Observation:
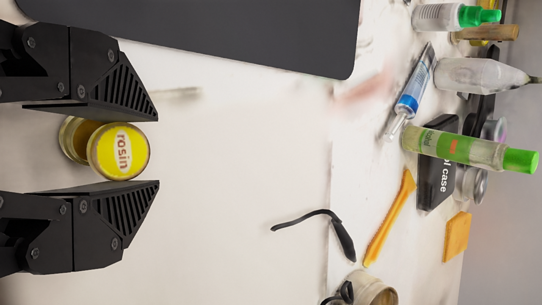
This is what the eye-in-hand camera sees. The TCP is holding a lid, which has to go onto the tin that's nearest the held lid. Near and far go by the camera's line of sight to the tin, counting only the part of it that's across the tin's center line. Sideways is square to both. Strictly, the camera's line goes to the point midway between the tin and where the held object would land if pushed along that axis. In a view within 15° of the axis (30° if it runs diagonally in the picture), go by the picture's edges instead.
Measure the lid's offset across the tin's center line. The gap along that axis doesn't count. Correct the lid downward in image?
No
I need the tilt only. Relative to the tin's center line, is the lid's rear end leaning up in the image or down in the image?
Up
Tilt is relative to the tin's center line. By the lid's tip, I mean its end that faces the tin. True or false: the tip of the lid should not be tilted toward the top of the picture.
False
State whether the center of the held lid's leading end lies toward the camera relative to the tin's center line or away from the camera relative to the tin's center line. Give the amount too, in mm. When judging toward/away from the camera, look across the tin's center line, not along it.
7.2 mm away
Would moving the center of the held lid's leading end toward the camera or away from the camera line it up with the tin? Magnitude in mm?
7.2 mm toward
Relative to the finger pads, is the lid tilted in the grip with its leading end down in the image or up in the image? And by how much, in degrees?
0°
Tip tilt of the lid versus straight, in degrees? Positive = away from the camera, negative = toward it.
+9°
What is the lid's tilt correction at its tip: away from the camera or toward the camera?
The tip needs 9° toward the camera.
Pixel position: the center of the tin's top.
(97, 140)
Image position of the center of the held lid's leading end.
(117, 151)
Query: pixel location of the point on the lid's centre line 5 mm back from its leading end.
(120, 151)
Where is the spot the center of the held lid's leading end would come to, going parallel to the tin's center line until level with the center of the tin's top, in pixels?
(108, 147)
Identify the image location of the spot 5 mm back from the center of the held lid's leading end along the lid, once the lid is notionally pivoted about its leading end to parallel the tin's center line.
(121, 153)
